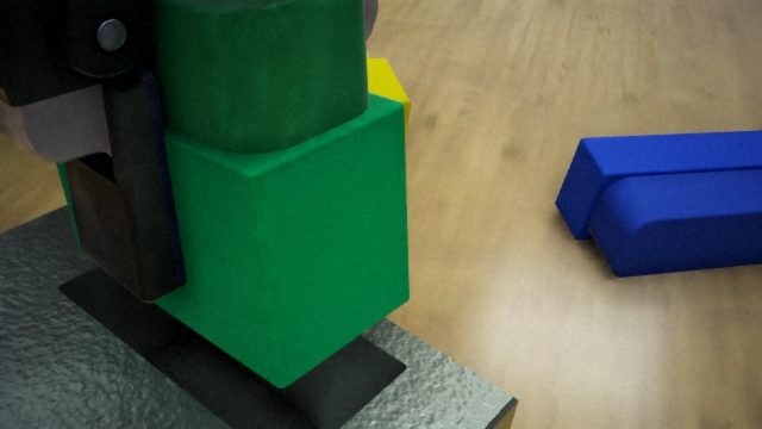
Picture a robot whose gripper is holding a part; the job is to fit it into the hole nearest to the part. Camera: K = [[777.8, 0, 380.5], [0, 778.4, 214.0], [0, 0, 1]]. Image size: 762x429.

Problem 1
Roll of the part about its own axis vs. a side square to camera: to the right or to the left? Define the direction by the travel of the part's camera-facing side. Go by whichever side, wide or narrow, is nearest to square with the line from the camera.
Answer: right

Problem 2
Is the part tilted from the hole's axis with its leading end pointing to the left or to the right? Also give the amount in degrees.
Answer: right, 7°

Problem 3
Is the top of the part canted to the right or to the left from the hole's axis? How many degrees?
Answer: left, 7°

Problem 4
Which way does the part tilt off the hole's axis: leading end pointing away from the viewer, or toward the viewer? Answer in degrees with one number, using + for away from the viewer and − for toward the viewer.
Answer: -6

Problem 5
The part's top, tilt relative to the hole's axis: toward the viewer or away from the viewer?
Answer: away

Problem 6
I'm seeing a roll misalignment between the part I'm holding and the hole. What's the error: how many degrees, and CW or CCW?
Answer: 4° CW

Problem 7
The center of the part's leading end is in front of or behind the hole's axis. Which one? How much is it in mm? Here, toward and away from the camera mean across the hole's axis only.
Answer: behind, 4.4 mm

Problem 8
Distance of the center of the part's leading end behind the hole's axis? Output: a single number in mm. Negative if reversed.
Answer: 4.4

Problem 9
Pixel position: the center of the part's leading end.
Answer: (235, 273)

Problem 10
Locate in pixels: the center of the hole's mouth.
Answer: (227, 326)

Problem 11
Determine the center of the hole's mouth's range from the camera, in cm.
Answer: 15.6 cm

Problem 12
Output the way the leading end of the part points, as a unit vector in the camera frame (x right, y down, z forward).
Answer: [0.04, 0.86, 0.50]

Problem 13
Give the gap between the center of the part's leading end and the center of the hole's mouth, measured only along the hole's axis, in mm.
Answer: 9.6 mm

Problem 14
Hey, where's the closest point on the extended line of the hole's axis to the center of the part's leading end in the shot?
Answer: (227, 289)

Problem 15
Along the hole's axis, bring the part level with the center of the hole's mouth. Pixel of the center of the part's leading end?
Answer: (235, 310)

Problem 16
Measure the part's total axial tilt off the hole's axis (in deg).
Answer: 9°
